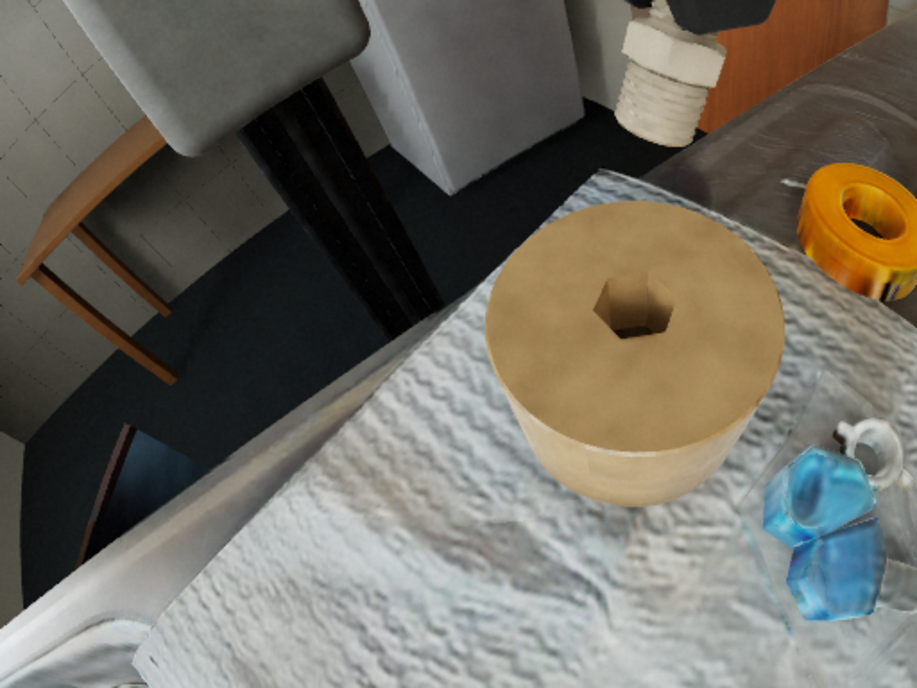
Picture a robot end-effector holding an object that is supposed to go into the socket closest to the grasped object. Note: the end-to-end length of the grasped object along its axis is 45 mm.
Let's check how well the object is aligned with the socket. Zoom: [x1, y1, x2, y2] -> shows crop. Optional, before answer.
[360, 0, 860, 500]
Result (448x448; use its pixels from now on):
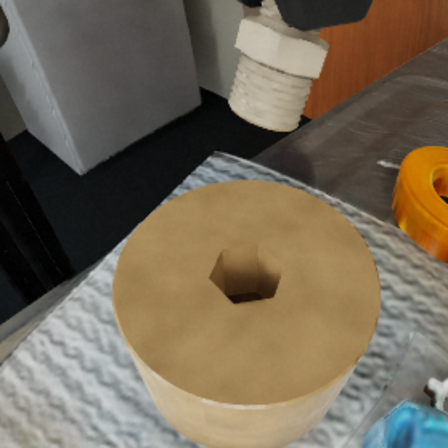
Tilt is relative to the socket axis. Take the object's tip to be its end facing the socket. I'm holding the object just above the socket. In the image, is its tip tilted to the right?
No
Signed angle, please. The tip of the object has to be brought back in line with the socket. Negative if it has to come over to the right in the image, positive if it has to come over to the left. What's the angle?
-18.7°
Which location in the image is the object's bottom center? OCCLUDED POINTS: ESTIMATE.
[262, 115]
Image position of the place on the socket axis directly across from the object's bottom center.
[244, 150]
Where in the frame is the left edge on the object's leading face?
[227, 104]
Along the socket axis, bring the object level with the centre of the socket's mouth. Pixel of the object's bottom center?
[263, 236]
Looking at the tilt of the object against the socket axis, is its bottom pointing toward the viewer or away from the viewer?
Toward
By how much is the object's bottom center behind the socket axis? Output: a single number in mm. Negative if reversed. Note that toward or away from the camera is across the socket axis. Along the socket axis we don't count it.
+10.8
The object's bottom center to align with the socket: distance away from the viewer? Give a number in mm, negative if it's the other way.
-10.8
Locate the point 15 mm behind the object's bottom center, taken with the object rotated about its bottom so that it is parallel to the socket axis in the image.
[257, 40]
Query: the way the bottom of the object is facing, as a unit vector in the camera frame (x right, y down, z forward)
[-0.07, 0.63, 0.78]
